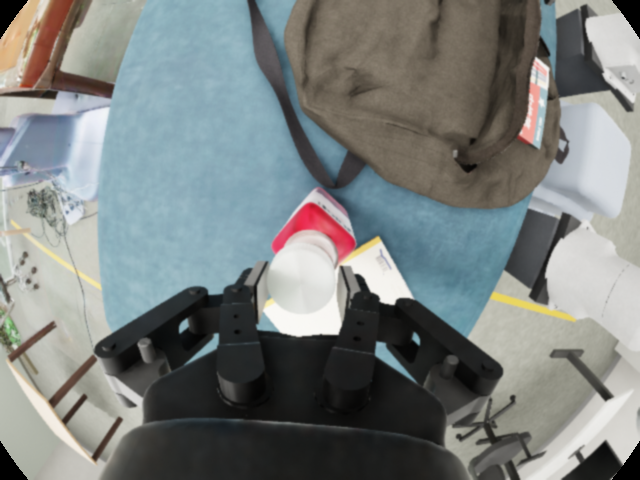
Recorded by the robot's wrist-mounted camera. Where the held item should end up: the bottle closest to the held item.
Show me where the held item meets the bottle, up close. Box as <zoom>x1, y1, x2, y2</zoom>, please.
<zoom>250, 210, 380, 340</zoom>
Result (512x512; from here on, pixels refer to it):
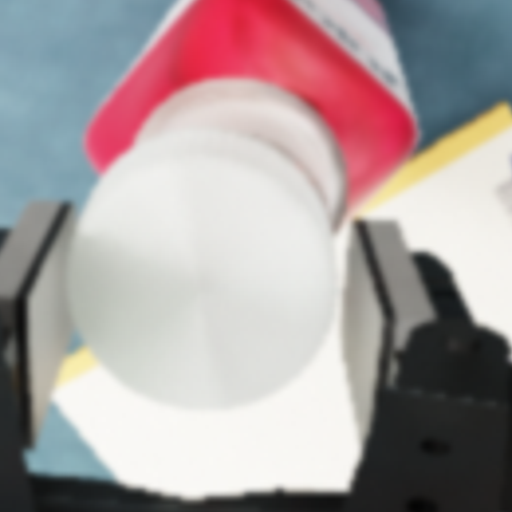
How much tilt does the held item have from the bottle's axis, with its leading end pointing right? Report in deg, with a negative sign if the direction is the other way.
-2
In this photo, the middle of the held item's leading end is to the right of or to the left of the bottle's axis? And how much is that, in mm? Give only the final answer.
left, 2.6 mm
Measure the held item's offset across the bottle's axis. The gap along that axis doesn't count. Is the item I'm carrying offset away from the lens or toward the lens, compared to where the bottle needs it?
It's offset away from the lens.
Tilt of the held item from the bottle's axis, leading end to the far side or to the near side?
far side
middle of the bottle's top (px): (227, 229)
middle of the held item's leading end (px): (206, 250)
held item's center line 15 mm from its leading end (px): (202, 284)
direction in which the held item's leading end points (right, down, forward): [-0.03, -0.20, 0.98]
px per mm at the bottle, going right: 6.1
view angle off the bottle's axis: 24°
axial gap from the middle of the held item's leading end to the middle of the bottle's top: 4.8 mm
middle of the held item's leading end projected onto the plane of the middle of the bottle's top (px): (209, 238)
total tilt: 6°
